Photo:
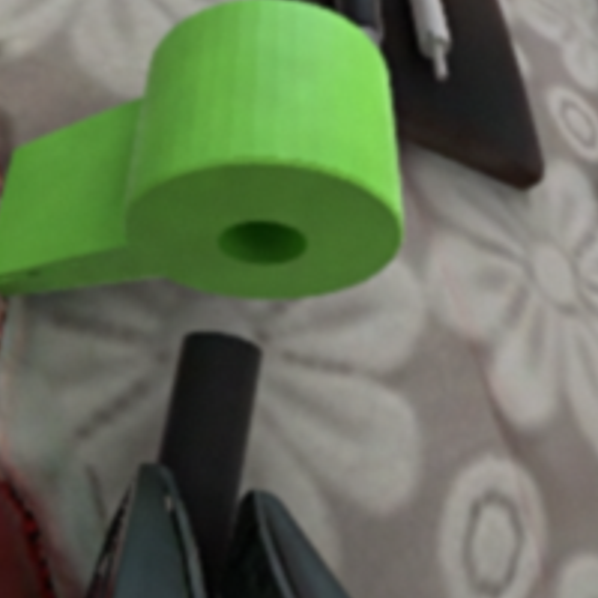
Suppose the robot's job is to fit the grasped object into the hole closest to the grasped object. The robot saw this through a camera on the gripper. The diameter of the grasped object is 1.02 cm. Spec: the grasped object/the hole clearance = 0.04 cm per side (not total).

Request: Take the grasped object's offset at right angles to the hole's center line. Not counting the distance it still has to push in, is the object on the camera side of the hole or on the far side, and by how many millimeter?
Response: On the far side, 5.2 mm.

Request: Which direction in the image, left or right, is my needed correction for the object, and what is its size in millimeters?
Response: Right, 4.3 mm

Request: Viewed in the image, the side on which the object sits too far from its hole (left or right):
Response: Left

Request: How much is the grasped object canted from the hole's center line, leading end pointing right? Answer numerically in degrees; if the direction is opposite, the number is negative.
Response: +7

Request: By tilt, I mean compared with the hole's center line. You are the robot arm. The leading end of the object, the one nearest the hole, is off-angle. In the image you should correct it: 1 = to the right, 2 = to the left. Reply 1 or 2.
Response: 2

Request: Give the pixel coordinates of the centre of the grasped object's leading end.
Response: [222, 347]

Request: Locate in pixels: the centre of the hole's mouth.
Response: [262, 244]

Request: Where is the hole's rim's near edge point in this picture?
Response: [264, 221]

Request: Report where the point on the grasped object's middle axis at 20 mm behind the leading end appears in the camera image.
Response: [191, 508]

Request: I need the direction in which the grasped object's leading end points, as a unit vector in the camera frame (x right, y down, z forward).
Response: [0.17, -0.91, 0.38]

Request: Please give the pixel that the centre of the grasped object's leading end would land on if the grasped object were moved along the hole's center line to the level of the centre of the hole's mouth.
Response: [227, 261]

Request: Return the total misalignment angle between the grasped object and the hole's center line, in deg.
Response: 7°
